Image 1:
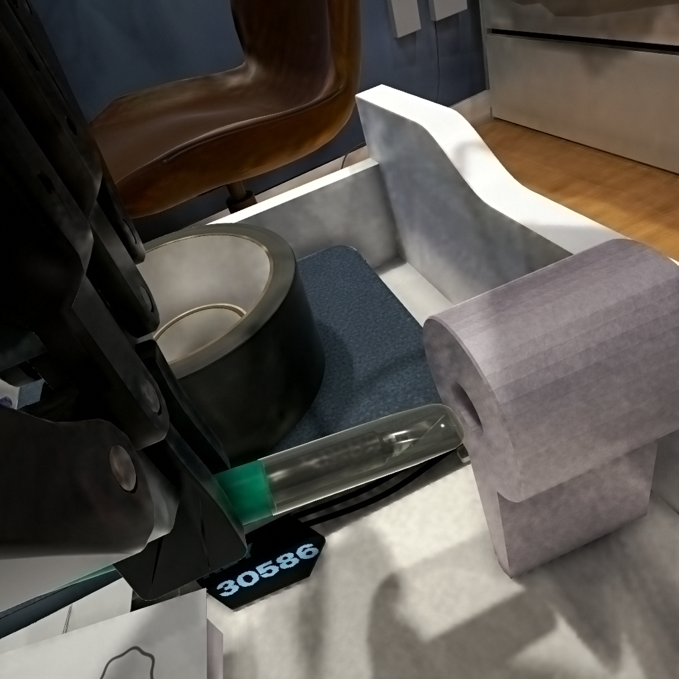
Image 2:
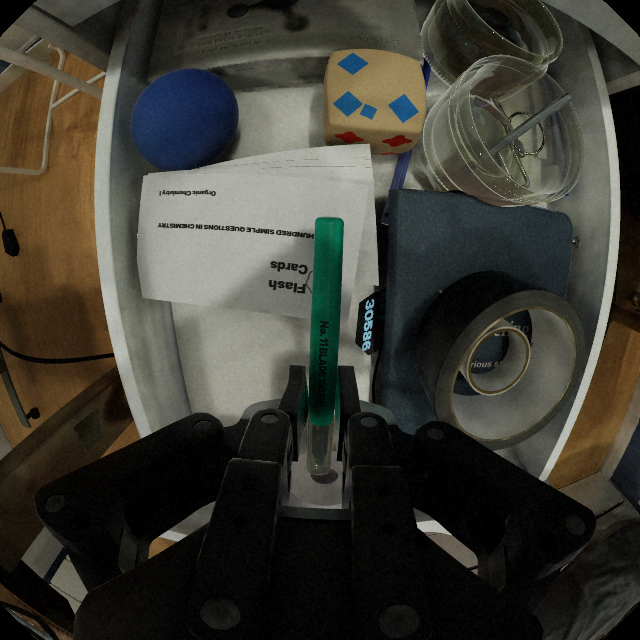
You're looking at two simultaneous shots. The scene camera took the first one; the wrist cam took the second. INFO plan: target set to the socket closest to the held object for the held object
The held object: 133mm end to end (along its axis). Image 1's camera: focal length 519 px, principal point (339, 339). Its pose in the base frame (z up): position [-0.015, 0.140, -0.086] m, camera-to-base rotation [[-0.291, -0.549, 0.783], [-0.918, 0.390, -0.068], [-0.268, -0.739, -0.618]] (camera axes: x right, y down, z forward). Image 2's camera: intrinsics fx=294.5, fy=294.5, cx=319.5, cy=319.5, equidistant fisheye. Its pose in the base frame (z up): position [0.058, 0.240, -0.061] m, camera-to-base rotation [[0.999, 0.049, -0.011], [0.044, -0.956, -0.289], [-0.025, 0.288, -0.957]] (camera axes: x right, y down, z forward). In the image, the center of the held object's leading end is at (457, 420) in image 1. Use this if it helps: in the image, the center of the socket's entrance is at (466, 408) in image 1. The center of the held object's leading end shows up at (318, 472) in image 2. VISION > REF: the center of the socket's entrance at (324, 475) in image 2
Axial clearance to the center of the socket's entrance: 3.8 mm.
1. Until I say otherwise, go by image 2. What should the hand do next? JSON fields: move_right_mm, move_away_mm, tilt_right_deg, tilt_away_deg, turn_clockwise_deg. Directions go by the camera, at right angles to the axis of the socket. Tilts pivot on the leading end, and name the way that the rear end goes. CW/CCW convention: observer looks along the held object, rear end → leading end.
{"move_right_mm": 3.5, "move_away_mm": 1.6, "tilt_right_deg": 0, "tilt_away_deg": 8, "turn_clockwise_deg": 0}
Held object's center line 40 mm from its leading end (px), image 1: (289, 478)
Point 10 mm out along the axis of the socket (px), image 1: (427, 425)
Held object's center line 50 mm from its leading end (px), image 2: (321, 409)
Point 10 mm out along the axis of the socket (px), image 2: (325, 463)
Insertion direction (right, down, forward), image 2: [-0.04, 0.96, 0.29]
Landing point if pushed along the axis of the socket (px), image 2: (318, 477)
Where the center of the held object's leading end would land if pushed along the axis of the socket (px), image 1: (472, 413)
